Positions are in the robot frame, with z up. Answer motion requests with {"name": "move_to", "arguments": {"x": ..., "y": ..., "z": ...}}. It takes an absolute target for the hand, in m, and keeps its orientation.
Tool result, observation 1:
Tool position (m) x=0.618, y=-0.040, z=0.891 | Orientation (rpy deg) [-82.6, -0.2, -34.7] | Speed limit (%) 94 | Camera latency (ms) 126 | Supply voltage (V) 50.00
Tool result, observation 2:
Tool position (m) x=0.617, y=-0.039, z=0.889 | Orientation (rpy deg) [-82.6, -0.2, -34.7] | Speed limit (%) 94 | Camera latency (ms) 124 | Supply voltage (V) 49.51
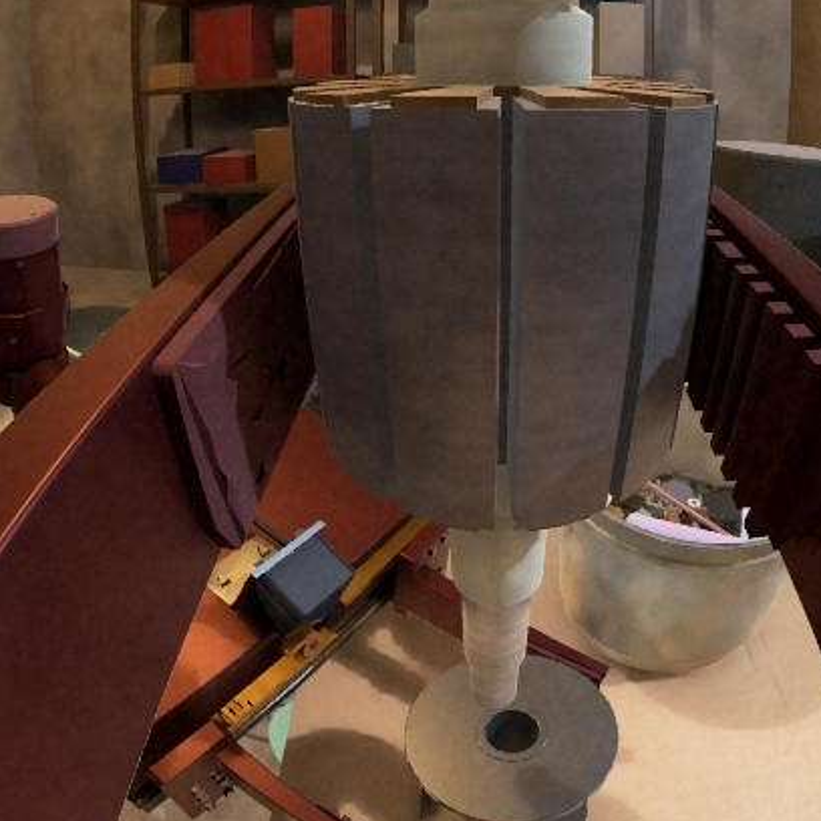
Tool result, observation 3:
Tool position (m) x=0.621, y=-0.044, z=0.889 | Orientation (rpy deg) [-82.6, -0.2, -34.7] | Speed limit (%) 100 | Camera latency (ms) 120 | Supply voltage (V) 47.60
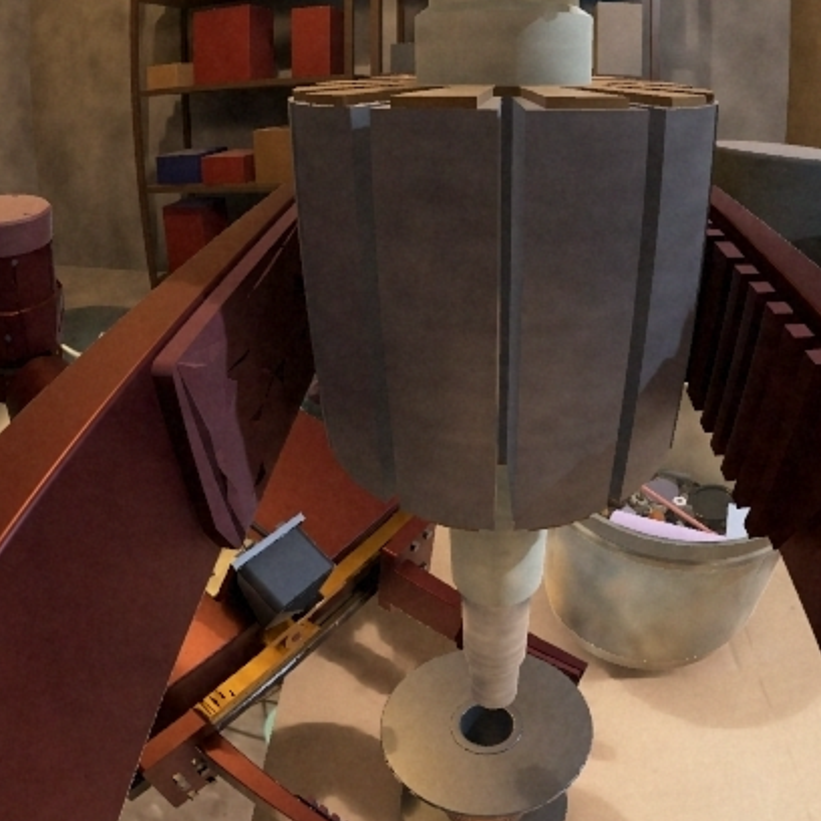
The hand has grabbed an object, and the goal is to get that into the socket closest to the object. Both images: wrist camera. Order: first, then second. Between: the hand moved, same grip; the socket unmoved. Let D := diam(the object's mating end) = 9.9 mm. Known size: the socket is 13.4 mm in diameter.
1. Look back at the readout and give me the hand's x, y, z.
x=0.621, y=-0.044, z=0.889
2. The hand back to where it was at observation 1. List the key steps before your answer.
Now at x=0.621, y=-0.044, z=0.889
Move by x=-0.003, y=0.004, z=0.002
x: 0.621 - 0.003 = 0.618
y: -0.044 + 0.004 = -0.040
z: 0.889 + 0.002 = 0.891
So: {"name": "move_to", "arguments": {"x": 0.618, "y": -0.040, "z": 0.891}}
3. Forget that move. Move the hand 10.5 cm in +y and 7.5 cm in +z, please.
{"name": "move_to", "arguments": {"x": 0.621, "y": 0.061, "z": 0.964}}
